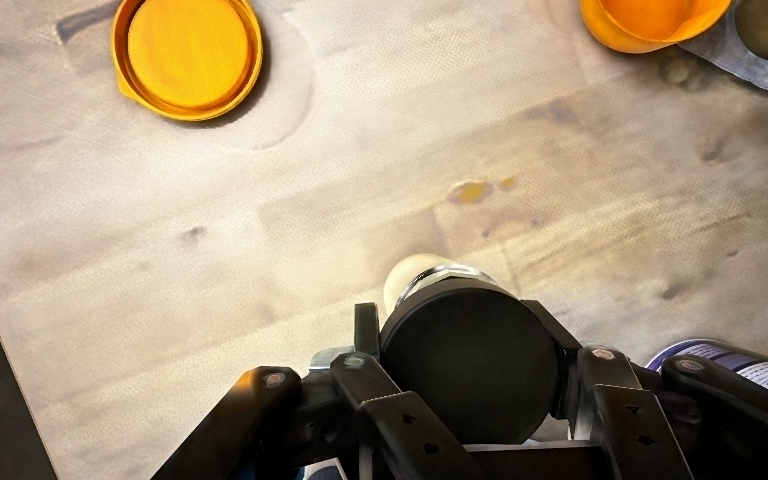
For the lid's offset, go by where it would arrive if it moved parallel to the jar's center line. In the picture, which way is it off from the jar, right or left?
left

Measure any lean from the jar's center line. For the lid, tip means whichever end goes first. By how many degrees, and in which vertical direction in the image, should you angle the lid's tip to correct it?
5° down

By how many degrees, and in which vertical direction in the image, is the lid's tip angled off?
5° up
